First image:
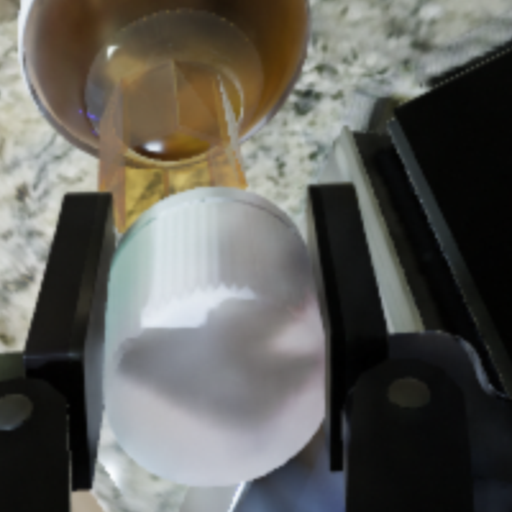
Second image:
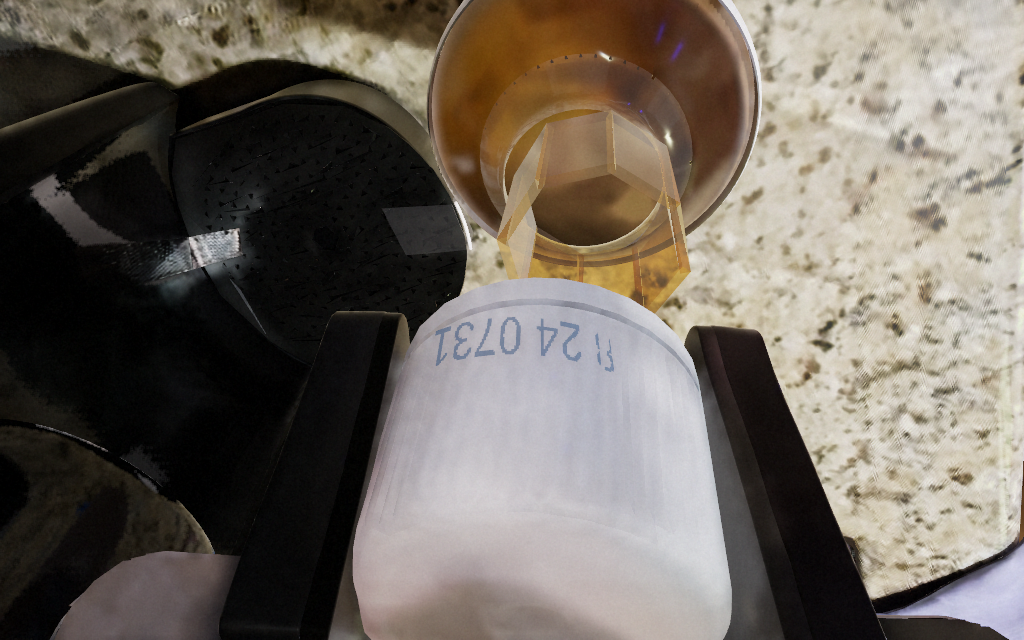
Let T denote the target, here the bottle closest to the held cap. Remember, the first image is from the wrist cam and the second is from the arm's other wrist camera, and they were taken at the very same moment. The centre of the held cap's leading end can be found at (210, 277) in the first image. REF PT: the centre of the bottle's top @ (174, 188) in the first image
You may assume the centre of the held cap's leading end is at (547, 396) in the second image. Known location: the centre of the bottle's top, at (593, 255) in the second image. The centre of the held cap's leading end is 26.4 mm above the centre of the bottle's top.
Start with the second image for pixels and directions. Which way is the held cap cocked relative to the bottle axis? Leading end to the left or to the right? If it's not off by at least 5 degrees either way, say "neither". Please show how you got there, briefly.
Leading end at (547, 396)
20 mm back along its center line: (533, 573)
If it were straight, that would be at (530, 556)
The difference has a component of 3.9 px to the right
At about 12.46 px/mm, that's 3.9 / 12.46 = 0.3 mm
Its rear end leans asin(0.3 / 20) = 1° that way, so its leading end points to the left
Answer: neither

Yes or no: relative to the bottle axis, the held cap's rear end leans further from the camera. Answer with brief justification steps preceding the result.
If it were straight, the held cap would be seen about 39° from end-on
It's seen about 46° from end-on
Its rear end leans 46 - 39 = 7° further from the camera, so its leading end points nearer to the camera
Answer: Yes

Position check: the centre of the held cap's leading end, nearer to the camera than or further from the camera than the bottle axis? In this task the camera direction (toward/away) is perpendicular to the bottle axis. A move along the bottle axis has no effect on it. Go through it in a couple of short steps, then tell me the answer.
The second image: leading end at (547, 396), bottle at (593, 255)
The first image: leading end at (210, 277), bottle at (174, 188)
Let g be the gap along the axis, d the offset away from the second image's camera, and s the offset to the right in the second image
s ≈ -4.1 mm
In the second image it looks 14.6 mm out along the axis: 0.46 g + 0.89 d + 0.04 s = 14.6
In the first image it looks 13.6 mm out along the axis: 0.6 g - 0.8 d - 0.01 s = 13.6
Solving: g = 26.5 mm, d = 2.9 mm
Answer: Further
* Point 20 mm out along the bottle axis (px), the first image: (181, 267)
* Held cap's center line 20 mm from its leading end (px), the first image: (220, 369)
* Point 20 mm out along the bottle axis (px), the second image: (590, 341)
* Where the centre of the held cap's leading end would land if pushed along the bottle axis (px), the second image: (561, 273)
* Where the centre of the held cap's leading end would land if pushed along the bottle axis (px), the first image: (196, 171)

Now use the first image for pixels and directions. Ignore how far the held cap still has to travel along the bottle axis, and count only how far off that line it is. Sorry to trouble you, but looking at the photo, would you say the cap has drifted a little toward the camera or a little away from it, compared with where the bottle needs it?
toward

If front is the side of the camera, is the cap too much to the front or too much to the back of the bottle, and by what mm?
Too much to the front, 2.8 mm.

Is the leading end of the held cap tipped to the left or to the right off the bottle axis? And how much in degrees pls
Right, 1 degree

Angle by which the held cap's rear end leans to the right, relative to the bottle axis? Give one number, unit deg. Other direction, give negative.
-1
